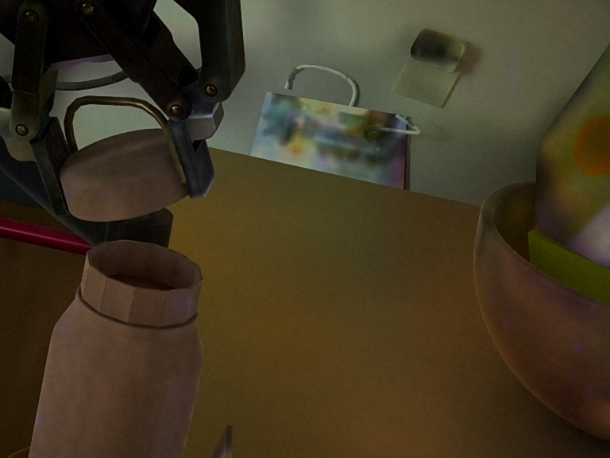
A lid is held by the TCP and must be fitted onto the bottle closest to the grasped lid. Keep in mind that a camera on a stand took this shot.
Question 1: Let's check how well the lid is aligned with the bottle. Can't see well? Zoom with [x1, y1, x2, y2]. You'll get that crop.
[0, 40, 320, 360]
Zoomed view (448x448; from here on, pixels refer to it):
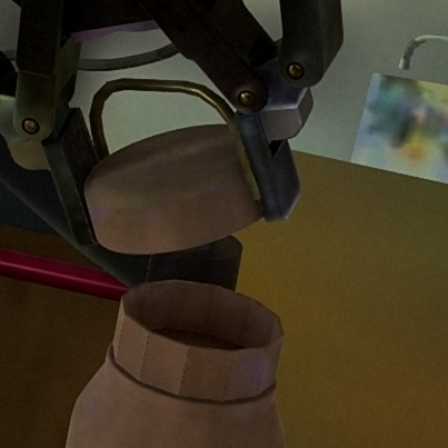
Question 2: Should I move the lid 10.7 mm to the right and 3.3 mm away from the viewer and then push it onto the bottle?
No. Tilt the lid's top 25 degrees to the right, pivoting on its bottom. Then make that move, and slide it straight on.
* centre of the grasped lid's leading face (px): [188, 214]
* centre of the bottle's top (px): [202, 315]
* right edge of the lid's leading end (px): [281, 196]
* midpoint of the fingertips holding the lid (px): [193, 231]
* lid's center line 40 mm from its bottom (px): [157, 96]
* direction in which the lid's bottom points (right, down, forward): [0.21, 0.90, 0.38]
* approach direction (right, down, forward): [-0.22, 0.91, 0.37]
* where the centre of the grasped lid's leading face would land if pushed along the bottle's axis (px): [169, 312]
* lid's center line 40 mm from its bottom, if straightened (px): [212, 96]
